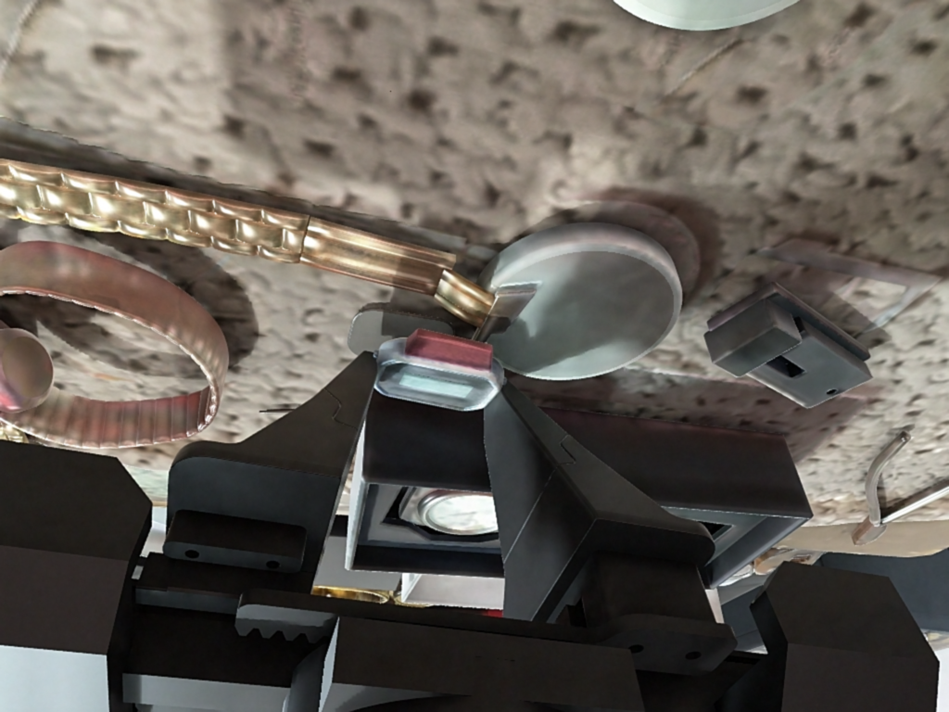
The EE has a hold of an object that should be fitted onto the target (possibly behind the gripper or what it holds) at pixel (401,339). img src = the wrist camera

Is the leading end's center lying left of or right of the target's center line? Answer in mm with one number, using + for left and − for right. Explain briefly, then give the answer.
Leading end at (438, 363), target at (401, 339)
Gap along the axis ≈ 10.2 mm
Pushed straight on, it lands at (437, 335)
Its miss has a component of 36.8 px right
Scale that way ≈ 3.43 px/mm
Offset = 36.8 / 3.43 = 10.7 mm
=> -10.7
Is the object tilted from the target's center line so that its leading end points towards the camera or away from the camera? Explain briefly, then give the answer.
Leading end at (438, 363)
10 mm back along its center line: (434, 396)
If it were straight, that would be at (438, 393)
The difference has a component of 4.3 px away from the camera
At about 2.06 px/mm, that's 4.3 / 2.06 = 2.1 mm
Its back end leans asin(2.1 / 10) = 12° that way, so its leading end points towards the camera
=> Towards
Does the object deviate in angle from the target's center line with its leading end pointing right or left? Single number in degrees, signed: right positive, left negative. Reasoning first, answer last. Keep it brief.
Leading end at (438, 363)
10 mm back along its center line: (434, 396)
If it were straight, that would be at (438, 393)
The difference has a component of 4.6 px left
At about 3.64 px/mm, that's 4.6 / 3.64 = 1.3 mm
Its back end leans asin(1.3 / 10) = 7° that way, so its leading end points right
=> 7
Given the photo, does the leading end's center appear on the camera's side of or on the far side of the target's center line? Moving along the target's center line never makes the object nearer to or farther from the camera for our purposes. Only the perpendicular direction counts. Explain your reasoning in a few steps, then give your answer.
Leading end at (438, 363), target at (401, 339)
Gap along the axis ≈ 10.2 mm
Pushed straight on, it lands at (437, 335)
Its miss has a component of 4.1 px towards the camera
Scale that way ≈ 2.16 px/mm
Offset = 4.1 / 2.16 = 1.9 mm
=> Camera's side
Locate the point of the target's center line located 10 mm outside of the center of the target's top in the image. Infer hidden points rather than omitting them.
(400, 367)
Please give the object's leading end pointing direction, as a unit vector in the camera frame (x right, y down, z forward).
[0.09, -0.89, 0.44]
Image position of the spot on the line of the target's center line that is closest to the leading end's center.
(400, 367)
